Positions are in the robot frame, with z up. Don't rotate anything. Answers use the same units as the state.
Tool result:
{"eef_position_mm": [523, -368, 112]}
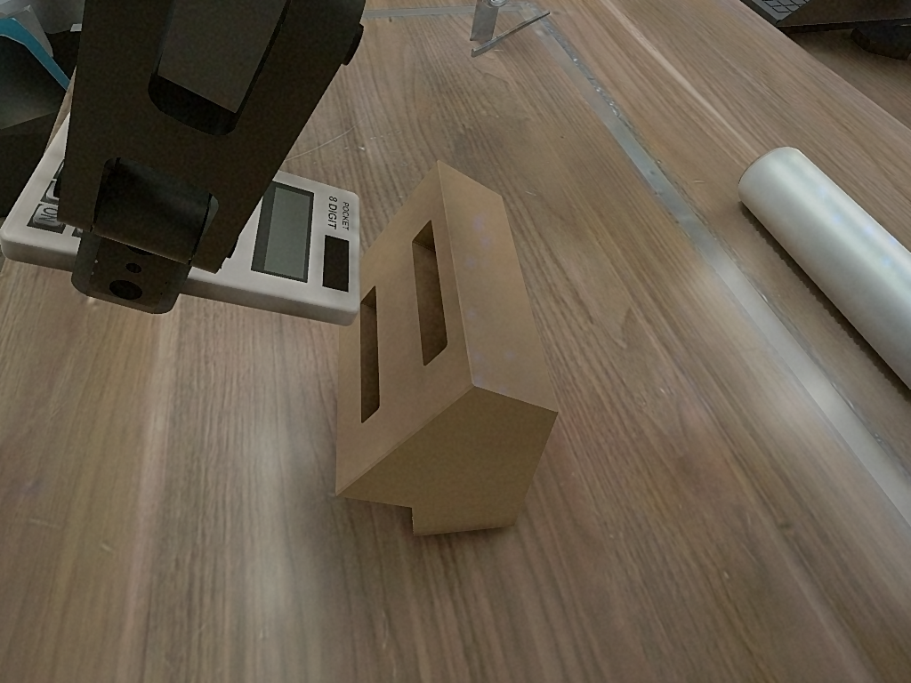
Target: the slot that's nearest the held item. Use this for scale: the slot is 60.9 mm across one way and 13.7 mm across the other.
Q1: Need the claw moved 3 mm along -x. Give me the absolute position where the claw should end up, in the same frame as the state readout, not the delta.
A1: [520, -368, 112]
